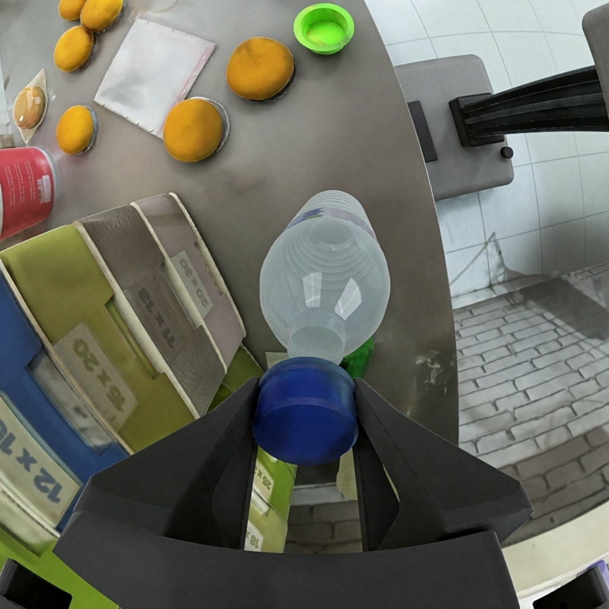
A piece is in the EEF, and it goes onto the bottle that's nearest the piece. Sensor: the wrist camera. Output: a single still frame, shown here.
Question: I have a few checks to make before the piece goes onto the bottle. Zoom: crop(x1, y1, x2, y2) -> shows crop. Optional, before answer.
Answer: crop(220, 270, 400, 450)
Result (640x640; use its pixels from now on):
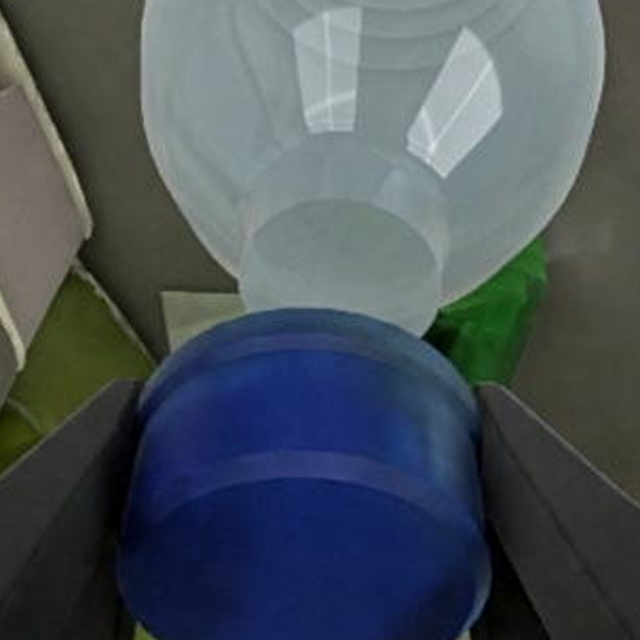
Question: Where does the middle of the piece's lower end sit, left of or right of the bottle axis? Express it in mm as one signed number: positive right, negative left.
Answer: -0.8
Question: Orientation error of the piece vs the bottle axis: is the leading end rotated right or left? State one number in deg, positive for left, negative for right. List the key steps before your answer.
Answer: Leading end at (307, 448)
20 mm back along its center line: (302, 598)
If it were straight, that would be at (283, 599)
The difference has a component of 18.8 px right
At about 11.42 px/mm, that's 18.8 / 11.42 = 1.6 mm
Its back end leans asin(1.6 / 20) = 5° that way, so its leading end points left
Final answer: 5
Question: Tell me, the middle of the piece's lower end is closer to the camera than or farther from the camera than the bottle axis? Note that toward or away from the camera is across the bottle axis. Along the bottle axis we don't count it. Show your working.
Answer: Leading end at (307, 448), bottle at (339, 286)
Gap along the axis ≈ 32.8 mm
Pushed straight on, it lands at (335, 269)
Its miss has a component of 16.4 px closer to the camera
Scale that way ≈ 6.49 px/mm
Offset = 16.4 / 6.49 = 2.5 mm
Final answer: closer
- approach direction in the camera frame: [0.11, -0.44, 0.89]
